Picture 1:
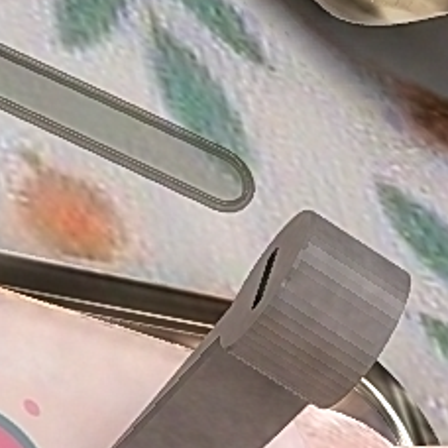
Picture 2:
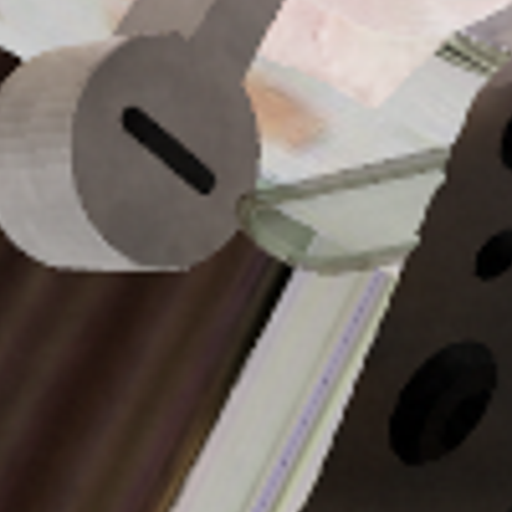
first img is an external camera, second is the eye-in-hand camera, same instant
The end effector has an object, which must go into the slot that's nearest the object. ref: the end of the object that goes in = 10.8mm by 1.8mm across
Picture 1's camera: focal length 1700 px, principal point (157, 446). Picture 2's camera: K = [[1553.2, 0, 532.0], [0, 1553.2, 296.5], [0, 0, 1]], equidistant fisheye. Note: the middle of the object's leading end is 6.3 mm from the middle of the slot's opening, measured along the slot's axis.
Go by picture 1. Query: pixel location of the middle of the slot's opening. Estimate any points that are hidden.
(264, 278)

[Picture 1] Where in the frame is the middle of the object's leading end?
(253, 194)

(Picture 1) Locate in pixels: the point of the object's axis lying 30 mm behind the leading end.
(34, 95)

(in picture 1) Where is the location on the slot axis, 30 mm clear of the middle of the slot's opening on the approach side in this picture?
(61, 149)

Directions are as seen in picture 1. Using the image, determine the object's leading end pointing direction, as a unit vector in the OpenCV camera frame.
[0.90, 0.37, 0.21]

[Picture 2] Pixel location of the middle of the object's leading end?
(259, 241)

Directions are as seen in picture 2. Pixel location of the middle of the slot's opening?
(169, 150)

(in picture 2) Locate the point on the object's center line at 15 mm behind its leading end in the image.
(374, 214)

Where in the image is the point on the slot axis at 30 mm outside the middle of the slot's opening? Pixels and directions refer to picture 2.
(418, 135)

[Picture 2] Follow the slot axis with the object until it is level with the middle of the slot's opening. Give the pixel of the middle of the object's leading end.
(214, 240)

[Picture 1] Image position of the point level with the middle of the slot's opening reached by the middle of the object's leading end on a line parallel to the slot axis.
(294, 220)

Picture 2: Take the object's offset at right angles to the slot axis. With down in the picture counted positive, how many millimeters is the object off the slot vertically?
8 mm

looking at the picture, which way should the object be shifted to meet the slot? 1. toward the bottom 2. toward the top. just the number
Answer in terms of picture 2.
2

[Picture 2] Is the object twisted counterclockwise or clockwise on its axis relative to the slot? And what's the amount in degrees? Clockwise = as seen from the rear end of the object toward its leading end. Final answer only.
clockwise, 2°

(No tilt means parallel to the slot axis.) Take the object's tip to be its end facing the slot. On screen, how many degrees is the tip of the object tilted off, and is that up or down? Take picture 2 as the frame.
8°, down

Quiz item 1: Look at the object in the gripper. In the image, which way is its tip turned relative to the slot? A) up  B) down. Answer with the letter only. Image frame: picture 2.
B

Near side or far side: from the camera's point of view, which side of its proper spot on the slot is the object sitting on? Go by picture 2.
Far side

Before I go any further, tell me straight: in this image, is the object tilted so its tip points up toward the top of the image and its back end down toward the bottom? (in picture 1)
Yes

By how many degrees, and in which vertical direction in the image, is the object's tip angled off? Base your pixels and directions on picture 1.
8° up
